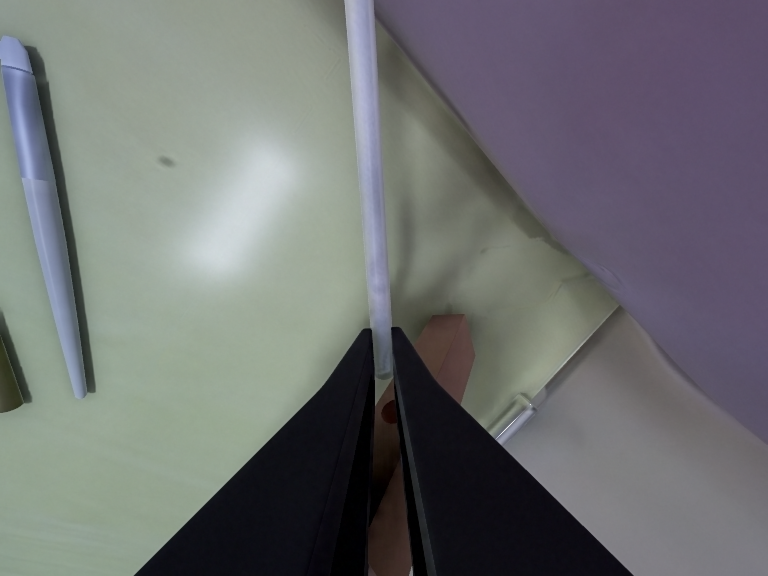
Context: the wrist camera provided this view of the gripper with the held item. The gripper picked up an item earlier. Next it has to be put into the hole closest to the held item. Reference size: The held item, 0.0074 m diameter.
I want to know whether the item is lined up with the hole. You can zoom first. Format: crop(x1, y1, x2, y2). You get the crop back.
crop(280, 300, 450, 470)
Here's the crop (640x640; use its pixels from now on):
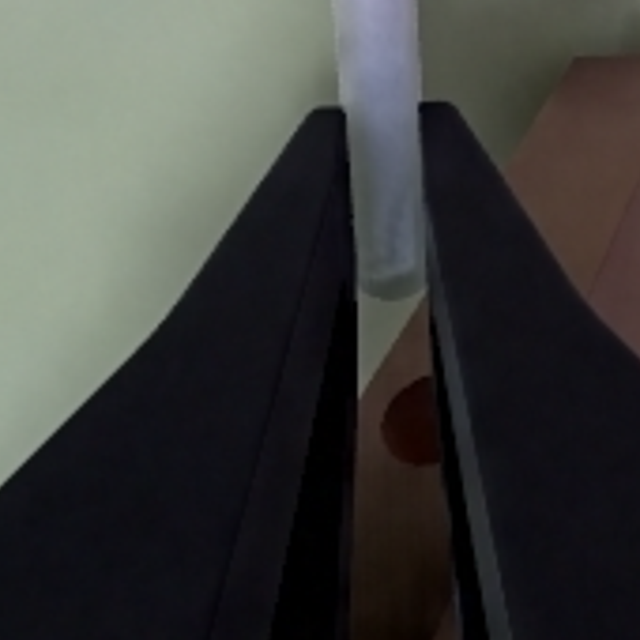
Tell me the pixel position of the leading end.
(393,286)
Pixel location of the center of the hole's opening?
(434,416)
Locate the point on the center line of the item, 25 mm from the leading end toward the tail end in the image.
(377,43)
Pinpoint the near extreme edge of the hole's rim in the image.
(451,459)
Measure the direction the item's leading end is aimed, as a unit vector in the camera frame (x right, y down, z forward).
[0.06, 0.97, 0.25]
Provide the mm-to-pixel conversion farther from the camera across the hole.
7.8
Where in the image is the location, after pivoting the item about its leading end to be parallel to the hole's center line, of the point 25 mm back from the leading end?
(304,65)
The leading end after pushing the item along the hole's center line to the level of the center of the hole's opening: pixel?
(434,387)
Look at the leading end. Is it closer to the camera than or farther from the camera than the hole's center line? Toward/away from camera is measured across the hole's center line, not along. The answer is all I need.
Farther
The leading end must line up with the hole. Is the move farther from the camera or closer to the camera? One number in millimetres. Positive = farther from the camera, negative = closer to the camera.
-3.5
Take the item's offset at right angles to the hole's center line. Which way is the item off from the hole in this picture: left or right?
right
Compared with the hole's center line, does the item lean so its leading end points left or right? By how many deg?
Left, 16°
